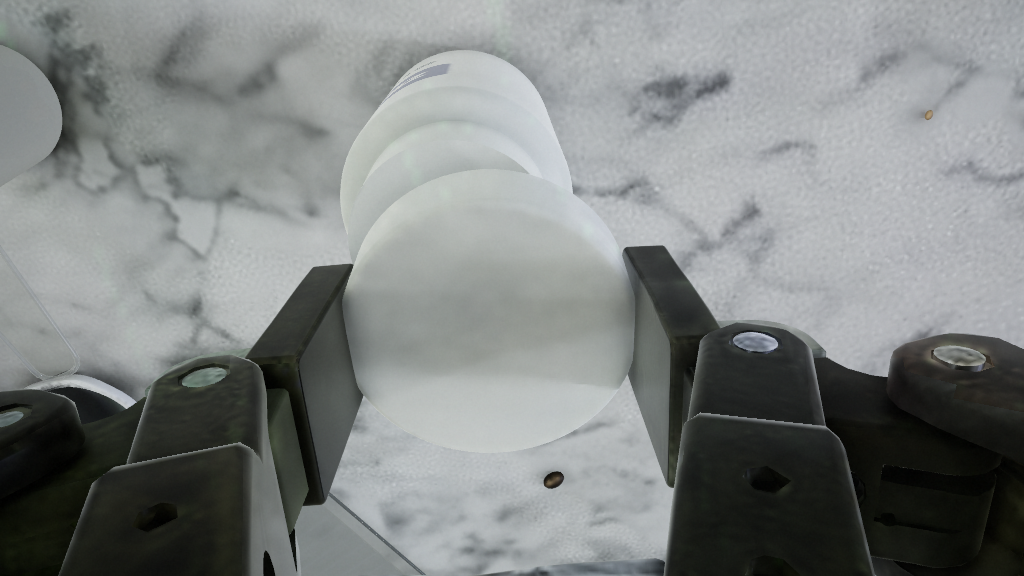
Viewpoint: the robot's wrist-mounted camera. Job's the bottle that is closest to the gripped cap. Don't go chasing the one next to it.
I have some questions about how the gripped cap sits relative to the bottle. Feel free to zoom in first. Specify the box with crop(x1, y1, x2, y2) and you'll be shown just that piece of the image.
crop(310, 60, 790, 540)
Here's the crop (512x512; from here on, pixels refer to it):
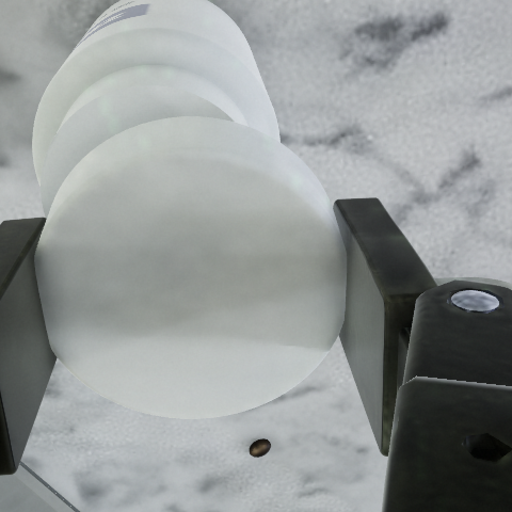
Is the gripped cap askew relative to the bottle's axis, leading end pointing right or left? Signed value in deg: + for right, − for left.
0
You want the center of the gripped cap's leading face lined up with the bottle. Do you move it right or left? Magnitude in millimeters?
left, 7.3 mm
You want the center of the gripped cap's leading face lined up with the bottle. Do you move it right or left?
left
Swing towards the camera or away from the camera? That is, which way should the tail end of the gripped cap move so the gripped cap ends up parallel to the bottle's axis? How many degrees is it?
towards, 4°
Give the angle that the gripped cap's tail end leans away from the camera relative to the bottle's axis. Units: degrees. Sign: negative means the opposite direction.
4
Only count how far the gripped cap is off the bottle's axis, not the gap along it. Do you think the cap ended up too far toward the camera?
No
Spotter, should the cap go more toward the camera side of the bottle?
Yes
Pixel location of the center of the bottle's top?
[152, 195]
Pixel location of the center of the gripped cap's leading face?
[192, 254]
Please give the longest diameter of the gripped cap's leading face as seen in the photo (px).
293 px
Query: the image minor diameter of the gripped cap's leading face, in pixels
254 px
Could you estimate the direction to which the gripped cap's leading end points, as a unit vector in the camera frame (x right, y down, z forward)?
[-0.02, -0.48, 0.88]
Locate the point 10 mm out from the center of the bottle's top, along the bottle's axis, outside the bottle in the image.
[150, 216]
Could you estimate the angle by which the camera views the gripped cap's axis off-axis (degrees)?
29°
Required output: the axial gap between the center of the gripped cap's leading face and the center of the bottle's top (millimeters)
20.3 mm
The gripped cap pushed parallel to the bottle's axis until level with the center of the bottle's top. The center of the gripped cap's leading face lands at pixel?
[191, 207]
